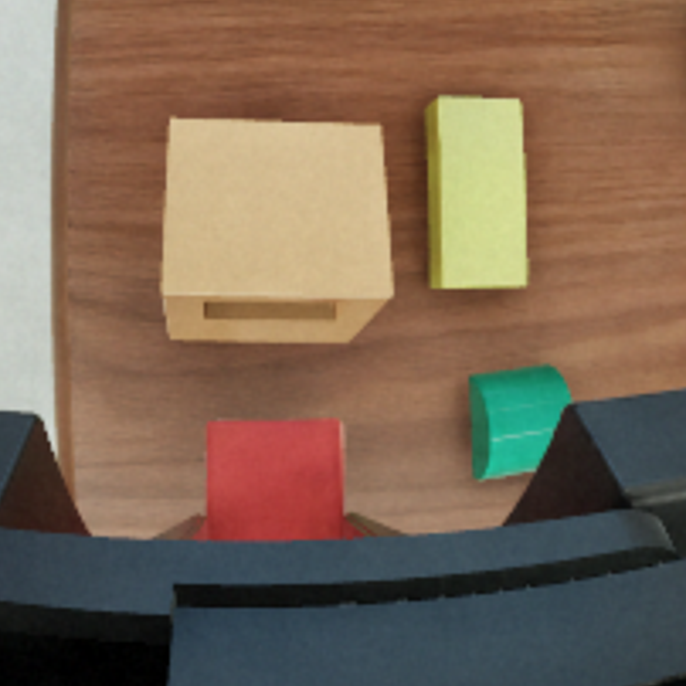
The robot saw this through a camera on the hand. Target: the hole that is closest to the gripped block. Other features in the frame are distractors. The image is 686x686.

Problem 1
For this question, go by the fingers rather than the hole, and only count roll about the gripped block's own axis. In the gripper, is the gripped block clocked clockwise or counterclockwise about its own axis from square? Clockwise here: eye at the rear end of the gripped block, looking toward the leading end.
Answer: counterclockwise
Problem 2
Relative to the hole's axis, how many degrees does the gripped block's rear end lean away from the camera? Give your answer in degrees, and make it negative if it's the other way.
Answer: +2
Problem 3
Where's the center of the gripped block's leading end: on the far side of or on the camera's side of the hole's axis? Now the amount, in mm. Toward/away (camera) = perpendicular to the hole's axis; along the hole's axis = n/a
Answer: Hard to tell from this view: somewhere between 7.0 mm to the camera's side and 7.0 mm to the far side. A closer look or another angle would help.
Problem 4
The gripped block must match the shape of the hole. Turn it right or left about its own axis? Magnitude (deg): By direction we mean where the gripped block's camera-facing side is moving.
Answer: right, 13°
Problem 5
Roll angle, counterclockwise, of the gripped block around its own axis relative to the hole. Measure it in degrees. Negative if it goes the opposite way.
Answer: +13
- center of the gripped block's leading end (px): (276, 421)
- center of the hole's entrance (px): (273, 311)
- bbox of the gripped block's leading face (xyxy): [204, 417, 344, 424]
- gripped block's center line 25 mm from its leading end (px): (277, 533)
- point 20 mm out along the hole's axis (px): (274, 399)
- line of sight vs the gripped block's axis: 86°
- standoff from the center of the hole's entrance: 25.0 mm
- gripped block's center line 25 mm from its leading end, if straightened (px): (277, 534)
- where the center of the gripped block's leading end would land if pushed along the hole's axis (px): (275, 311)
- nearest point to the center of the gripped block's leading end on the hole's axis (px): (274, 421)
